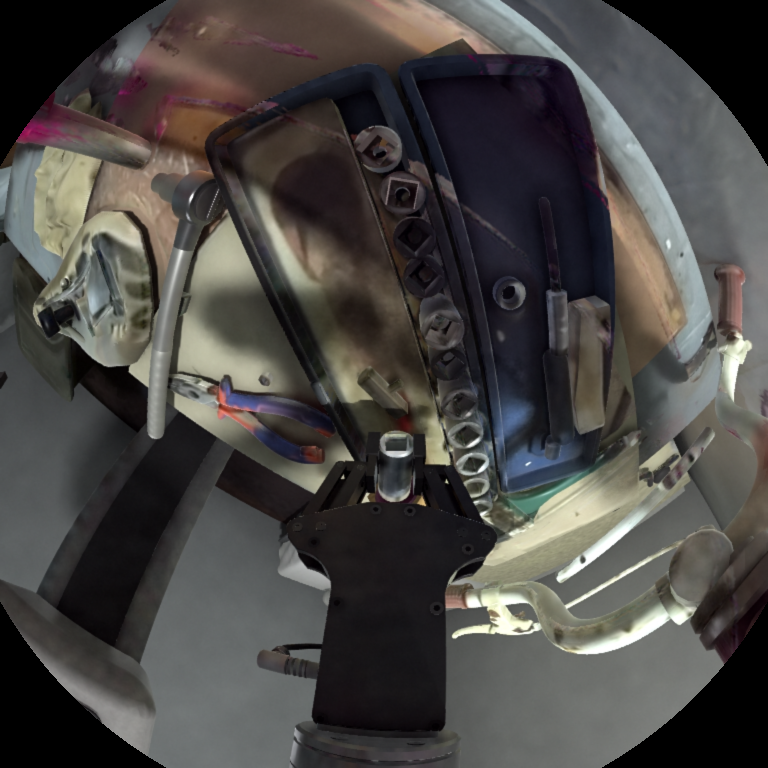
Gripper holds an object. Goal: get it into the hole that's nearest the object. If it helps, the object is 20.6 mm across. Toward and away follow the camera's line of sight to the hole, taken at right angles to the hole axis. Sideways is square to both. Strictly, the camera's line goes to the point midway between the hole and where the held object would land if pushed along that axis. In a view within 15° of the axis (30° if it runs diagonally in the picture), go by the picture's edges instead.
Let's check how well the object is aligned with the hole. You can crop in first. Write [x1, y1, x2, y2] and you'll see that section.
[320, 420, 440, 540]
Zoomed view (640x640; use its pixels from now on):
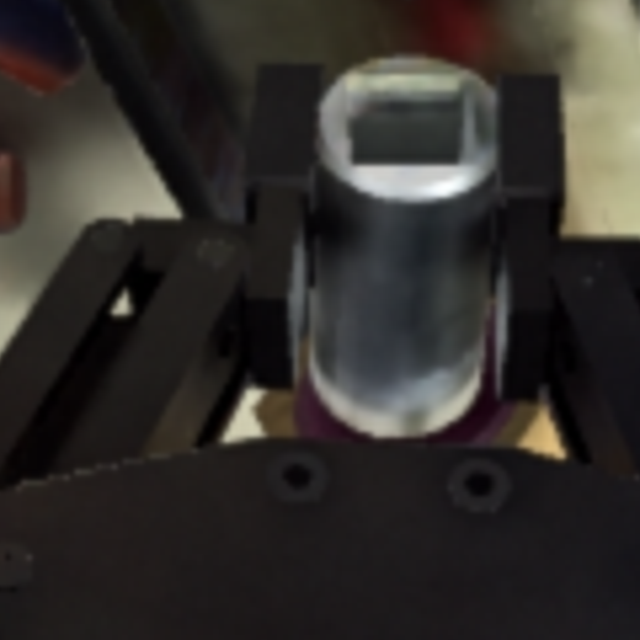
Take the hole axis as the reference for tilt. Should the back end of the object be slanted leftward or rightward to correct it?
It should be slanted leftward.
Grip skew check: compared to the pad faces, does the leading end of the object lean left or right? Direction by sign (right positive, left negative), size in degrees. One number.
-1
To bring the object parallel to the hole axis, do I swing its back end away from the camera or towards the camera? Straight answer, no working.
Away
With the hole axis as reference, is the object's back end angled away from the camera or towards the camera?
Towards
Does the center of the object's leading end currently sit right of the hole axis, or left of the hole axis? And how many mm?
Left, 0.3 mm
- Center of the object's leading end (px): (396, 371)
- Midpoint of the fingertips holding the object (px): (409, 119)
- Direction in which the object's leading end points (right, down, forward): [-0.01, 0.82, 0.57]
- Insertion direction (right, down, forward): [0.37, 0.79, 0.50]
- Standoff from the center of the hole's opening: 3.9 mm
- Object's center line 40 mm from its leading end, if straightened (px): (266, 159)
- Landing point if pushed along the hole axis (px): (406, 388)
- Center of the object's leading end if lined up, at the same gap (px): (397, 369)
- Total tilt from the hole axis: 22 degrees
